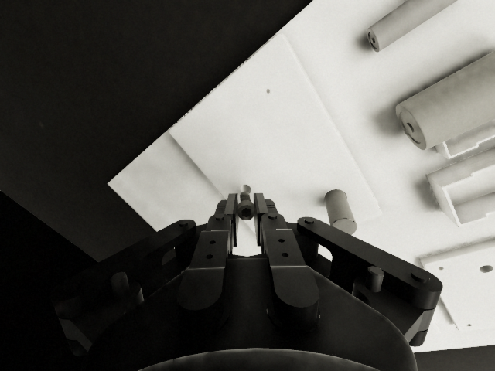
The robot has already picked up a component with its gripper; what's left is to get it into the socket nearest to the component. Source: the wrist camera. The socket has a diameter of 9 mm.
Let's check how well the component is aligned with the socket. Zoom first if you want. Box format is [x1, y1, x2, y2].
[190, 140, 290, 240]
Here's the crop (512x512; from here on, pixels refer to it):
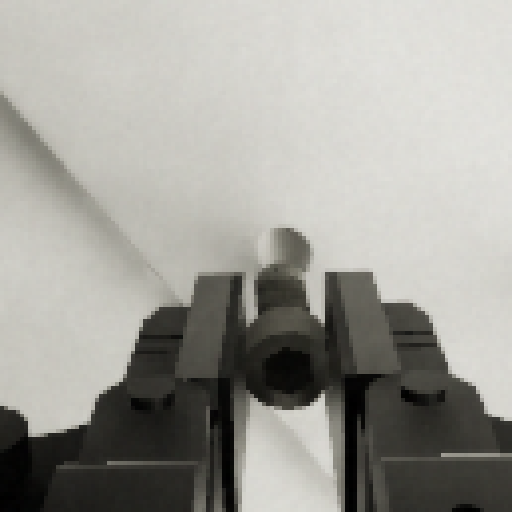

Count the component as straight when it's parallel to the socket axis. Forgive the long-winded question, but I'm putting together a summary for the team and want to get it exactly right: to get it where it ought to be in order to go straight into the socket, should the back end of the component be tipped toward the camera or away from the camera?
Away

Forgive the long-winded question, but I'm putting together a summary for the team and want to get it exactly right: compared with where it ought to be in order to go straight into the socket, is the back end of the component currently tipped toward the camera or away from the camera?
Toward

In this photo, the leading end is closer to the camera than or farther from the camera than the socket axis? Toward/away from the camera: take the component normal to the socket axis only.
Farther

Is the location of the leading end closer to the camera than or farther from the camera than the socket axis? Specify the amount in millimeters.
Farther, 2.4 mm

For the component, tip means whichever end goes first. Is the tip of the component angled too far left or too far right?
Too far left
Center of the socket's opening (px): (284, 251)
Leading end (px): (280, 284)
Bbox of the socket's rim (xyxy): [257, 228, 310, 274]
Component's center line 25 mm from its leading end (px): (287, 360)
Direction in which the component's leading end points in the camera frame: [-0.05, -0.39, 0.92]
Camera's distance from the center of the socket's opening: 18.1 cm
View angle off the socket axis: 33°
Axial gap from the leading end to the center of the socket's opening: 5.9 mm
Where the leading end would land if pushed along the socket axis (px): (287, 266)
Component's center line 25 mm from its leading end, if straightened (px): (245, 375)
